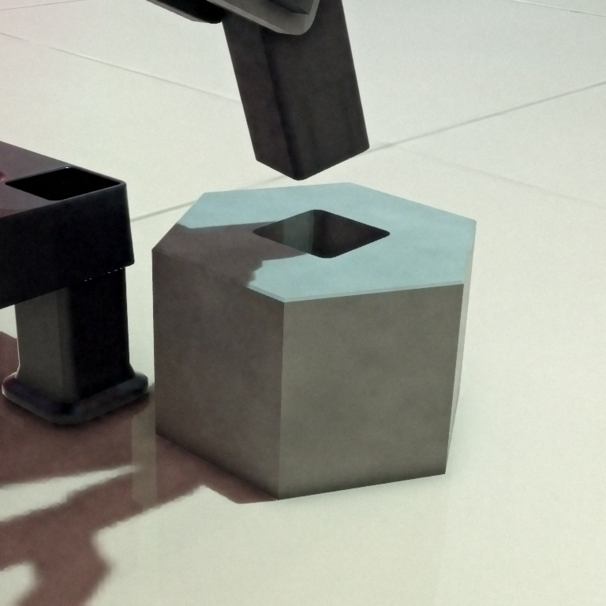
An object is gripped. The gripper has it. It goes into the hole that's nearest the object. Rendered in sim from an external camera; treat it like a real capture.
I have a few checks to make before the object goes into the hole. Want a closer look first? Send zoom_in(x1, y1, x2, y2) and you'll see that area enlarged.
zoom_in(130, 0, 480, 350)
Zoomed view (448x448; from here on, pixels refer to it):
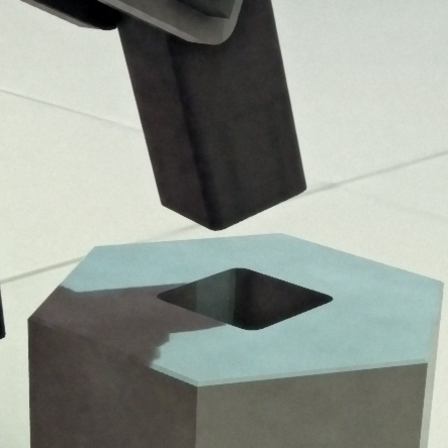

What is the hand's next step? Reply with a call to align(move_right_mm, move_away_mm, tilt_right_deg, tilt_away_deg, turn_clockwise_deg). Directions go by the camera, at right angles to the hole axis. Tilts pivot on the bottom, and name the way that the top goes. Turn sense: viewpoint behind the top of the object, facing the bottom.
align(3.0, 3.5, 13, 8, -16)

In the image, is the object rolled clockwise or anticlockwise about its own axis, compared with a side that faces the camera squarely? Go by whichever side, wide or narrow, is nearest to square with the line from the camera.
Anticlockwise

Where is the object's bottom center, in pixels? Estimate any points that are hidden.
(233, 196)

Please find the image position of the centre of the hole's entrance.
(245, 297)

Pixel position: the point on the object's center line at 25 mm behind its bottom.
(205, 69)

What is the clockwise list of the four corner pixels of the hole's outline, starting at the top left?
(150, 296), (238, 265), (338, 298), (252, 332)

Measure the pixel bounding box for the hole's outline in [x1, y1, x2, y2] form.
[150, 265, 338, 332]

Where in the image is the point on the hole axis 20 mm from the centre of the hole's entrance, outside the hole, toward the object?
(249, 198)

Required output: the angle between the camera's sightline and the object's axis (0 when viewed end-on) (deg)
66 degrees

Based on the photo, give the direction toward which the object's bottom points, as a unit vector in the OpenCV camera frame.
[0.20, 0.84, 0.51]

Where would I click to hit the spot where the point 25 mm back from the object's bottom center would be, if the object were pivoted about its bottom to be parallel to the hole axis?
(238, 62)

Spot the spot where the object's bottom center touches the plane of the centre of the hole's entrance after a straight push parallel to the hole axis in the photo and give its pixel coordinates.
(229, 303)
